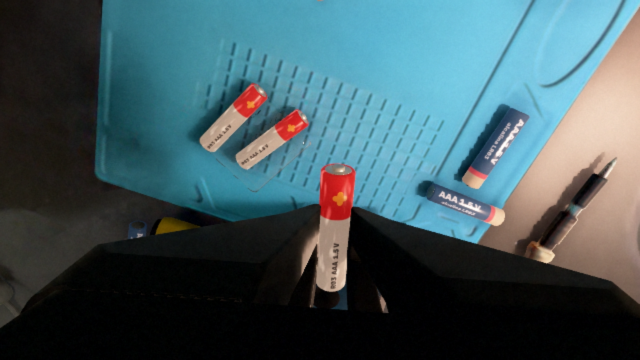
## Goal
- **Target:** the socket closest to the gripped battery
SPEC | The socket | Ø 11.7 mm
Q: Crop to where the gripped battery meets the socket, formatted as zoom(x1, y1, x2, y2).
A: zoom(230, 150, 440, 360)
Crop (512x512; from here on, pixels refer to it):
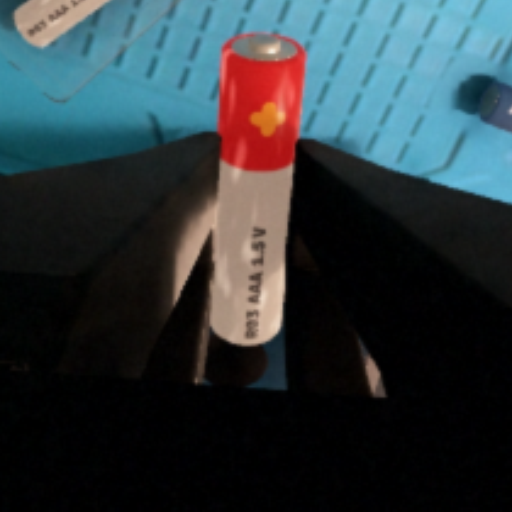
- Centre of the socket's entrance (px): (230, 358)
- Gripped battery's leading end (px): (244, 321)
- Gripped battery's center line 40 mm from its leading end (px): (262, 69)
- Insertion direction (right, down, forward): [-0.04, 0.91, 0.41]
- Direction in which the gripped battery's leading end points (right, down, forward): [-0.04, 0.91, 0.41]
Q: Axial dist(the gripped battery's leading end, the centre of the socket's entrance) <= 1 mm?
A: No
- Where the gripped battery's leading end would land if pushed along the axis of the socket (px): (240, 382)
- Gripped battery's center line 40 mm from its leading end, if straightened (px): (262, 69)
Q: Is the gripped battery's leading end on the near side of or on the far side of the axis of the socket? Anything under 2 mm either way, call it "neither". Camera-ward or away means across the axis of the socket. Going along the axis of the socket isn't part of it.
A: Near side
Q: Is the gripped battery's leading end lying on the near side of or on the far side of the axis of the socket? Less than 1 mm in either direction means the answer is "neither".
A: Near side
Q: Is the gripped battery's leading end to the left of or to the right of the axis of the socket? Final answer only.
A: Right
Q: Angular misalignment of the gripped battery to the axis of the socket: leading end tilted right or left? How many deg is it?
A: Left, 0.1°
